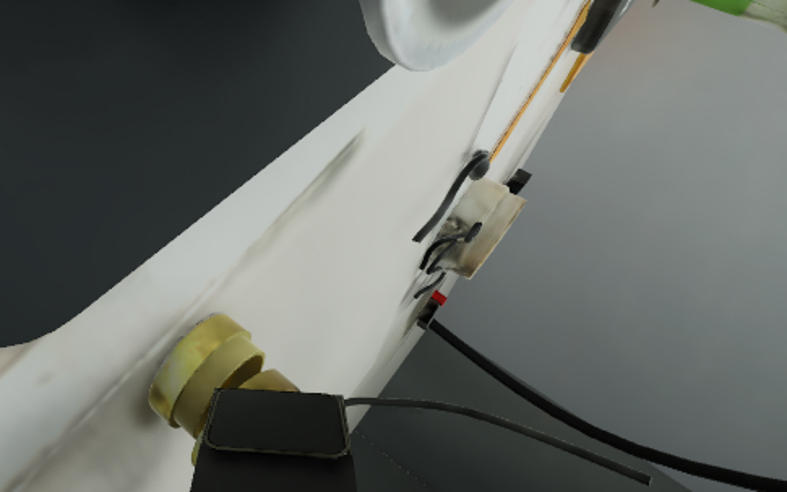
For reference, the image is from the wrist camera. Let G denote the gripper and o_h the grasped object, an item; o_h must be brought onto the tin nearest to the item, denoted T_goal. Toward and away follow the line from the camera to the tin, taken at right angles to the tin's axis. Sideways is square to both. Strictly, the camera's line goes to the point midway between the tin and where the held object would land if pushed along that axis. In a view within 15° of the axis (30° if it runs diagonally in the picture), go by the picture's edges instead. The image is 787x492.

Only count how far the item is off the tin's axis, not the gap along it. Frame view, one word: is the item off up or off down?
down
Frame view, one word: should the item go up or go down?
up
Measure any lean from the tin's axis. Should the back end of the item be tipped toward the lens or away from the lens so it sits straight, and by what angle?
Away from the lens, 7°
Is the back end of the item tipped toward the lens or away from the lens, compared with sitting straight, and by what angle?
Toward the lens, 7°
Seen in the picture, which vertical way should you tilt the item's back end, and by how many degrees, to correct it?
Up, 3°
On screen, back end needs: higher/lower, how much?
Higher, 3°
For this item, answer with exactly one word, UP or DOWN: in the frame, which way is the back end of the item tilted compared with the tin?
DOWN
